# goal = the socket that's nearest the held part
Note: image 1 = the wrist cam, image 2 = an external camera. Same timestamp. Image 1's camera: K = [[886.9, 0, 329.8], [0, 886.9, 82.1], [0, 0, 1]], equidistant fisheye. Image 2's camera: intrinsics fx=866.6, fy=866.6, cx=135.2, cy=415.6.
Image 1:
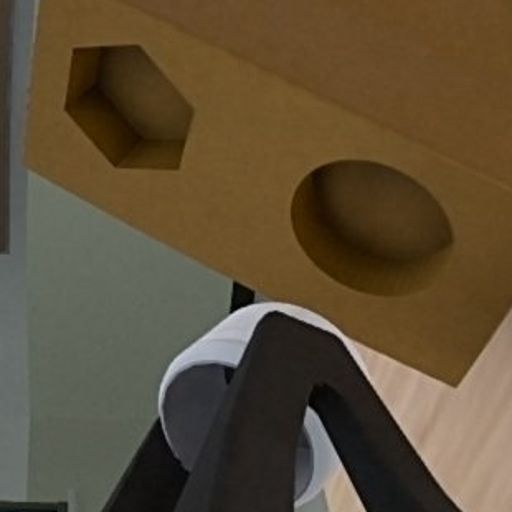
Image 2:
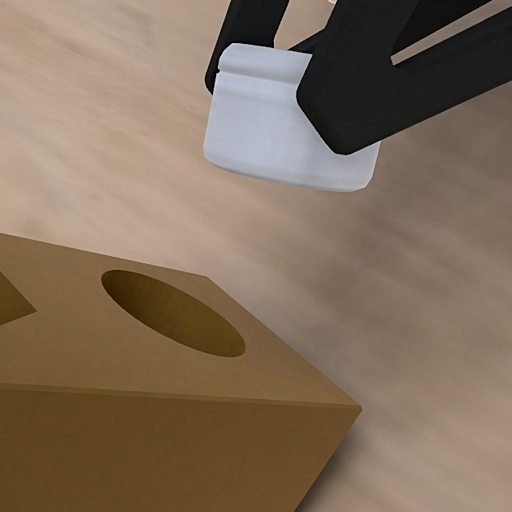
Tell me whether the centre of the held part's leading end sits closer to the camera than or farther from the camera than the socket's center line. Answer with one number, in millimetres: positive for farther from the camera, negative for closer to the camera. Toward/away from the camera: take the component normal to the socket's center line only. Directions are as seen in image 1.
+8.3

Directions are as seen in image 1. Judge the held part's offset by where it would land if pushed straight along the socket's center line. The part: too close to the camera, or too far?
Too far
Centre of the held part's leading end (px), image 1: (294,378)
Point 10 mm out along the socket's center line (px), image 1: (354,262)
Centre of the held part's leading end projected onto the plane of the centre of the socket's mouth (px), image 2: (197,332)

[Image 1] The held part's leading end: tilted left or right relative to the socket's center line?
Right

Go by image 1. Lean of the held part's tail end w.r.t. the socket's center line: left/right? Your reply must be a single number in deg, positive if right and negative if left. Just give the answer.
-11
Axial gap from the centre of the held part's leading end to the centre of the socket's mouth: 36.0 mm
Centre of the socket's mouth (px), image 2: (174,311)
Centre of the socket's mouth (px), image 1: (370,231)

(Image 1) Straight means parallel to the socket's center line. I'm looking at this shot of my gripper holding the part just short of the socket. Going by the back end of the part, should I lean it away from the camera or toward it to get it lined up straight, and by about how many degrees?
Away from the camera, 13°
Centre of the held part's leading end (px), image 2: (283,176)
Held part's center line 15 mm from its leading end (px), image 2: (301,94)
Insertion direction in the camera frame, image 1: [0.34, -0.46, 0.82]
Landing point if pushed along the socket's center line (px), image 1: (357,258)
